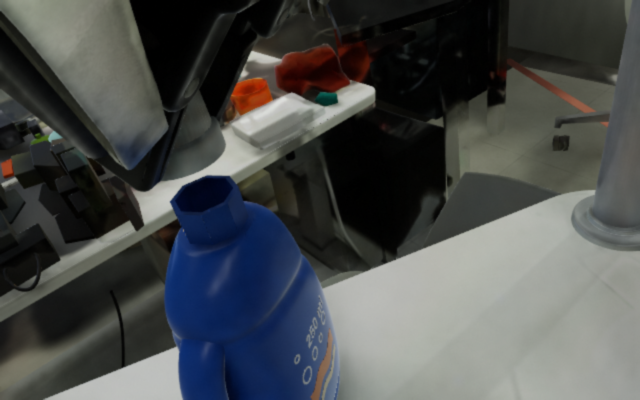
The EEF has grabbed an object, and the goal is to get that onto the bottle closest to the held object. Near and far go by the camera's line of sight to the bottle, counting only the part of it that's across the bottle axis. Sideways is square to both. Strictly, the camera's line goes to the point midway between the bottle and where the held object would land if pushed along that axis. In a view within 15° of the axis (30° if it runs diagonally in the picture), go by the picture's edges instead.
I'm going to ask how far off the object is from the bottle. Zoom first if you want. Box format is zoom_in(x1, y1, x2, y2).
zoom_in(110, 110, 260, 260)
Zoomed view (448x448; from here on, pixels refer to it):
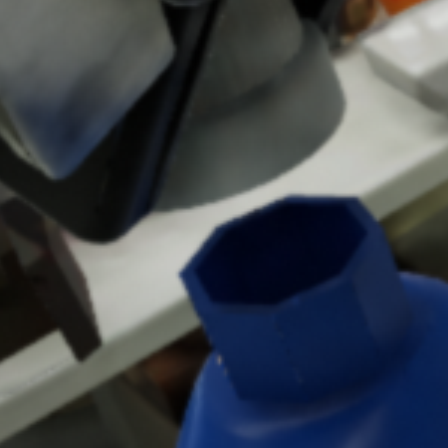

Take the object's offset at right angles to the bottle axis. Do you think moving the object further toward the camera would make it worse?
No

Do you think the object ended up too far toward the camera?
No

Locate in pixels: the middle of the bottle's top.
(280, 251)

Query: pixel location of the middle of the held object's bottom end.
(215, 140)

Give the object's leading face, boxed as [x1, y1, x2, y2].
[82, 72, 347, 218]

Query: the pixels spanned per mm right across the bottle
10.7

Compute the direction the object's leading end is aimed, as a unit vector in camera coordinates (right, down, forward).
[0.18, 0.79, 0.59]

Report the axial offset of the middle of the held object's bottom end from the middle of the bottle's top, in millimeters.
11 mm

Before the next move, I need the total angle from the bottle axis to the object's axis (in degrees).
0 degrees
